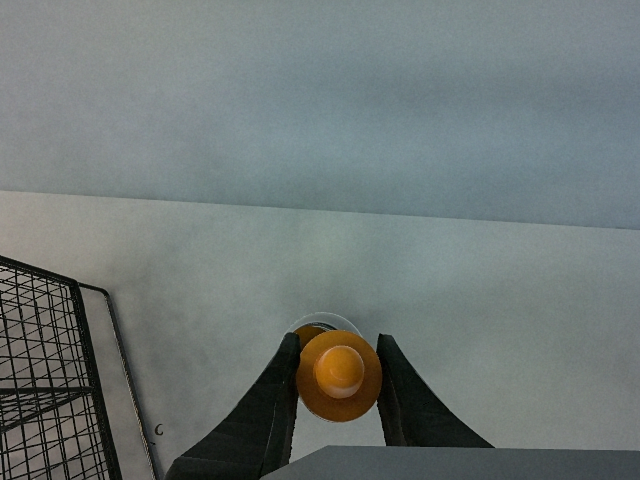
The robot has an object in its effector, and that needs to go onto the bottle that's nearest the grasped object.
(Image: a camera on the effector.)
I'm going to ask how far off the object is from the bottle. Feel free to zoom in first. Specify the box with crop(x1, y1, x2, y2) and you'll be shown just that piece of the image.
crop(220, 280, 420, 480)
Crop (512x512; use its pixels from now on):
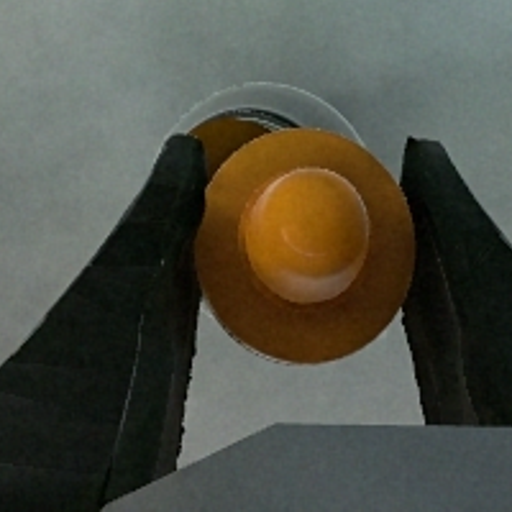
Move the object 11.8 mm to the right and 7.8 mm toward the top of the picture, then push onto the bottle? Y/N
No. That move goes the wrong way. Tilt the object's tail end 5 degrees to the left and 6 degrees toward the bottom of the picture, pivoting on its leading end. Shift the object 11.8 mm to the left and 7.8 mm toward the top of the picture. Then slide it straight on.
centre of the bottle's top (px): [229, 196]
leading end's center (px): [299, 249]
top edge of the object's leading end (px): [297, 143]
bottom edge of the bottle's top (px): [228, 280]
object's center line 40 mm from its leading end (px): [316, 227]
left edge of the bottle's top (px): [152, 196]
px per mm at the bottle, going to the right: 6.0
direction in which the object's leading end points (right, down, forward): [0.00, 0.42, 0.91]
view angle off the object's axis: 4 degrees
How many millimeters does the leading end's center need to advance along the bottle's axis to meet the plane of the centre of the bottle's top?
Hard to tell when looking along the axis: about 5 to 22 mm. A look from the side would settle it.
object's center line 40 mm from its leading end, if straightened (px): [285, 264]
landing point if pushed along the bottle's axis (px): [301, 247]
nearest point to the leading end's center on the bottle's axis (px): [223, 195]
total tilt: 7 degrees
